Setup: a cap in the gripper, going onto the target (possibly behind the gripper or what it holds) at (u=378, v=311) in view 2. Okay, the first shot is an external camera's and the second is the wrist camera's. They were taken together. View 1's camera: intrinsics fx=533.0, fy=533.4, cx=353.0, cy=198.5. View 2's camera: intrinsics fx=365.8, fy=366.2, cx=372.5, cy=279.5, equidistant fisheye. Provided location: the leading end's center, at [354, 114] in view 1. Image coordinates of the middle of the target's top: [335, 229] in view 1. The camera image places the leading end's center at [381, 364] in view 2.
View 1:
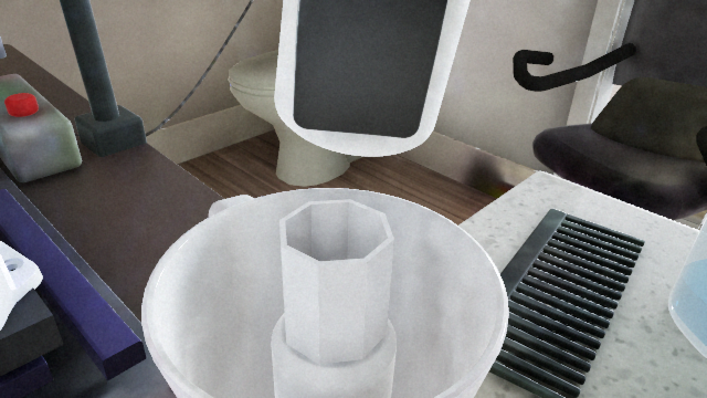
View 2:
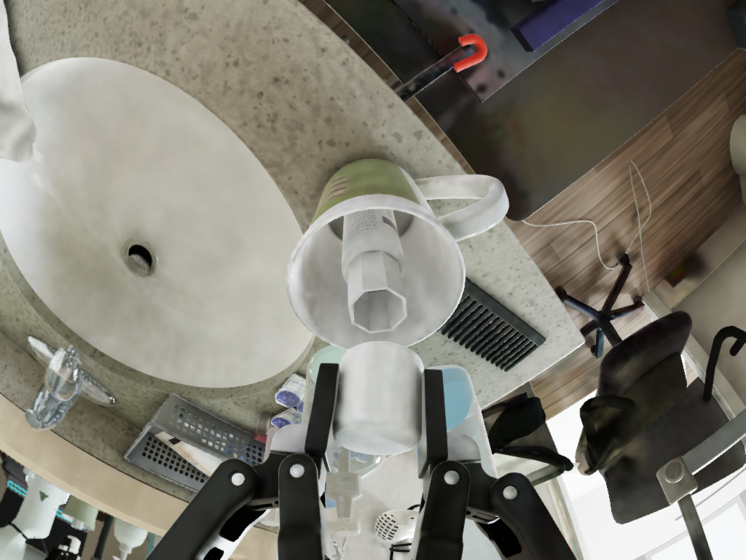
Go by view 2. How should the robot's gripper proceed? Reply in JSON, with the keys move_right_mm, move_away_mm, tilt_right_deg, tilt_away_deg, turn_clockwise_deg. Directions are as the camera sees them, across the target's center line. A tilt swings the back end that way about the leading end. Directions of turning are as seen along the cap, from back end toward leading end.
{"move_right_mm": 0.8, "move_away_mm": -3.8, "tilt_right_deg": 8, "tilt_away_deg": -6, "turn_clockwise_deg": 0}
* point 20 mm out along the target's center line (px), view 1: [335, 156]
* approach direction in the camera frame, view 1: [-0.03, 0.85, 0.52]
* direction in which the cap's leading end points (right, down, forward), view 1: [-0.15, 0.77, 0.62]
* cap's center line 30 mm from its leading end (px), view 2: [376, 430]
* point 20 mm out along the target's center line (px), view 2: [381, 340]
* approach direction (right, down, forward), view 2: [-0.06, -0.57, 0.82]
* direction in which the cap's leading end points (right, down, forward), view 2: [0.08, -0.66, 0.75]
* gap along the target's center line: 30.4 mm
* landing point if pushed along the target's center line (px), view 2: [377, 317]
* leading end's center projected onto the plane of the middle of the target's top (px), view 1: [351, 230]

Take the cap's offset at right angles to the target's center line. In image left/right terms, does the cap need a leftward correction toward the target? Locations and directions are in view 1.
Yes

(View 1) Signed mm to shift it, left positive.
3.9 mm
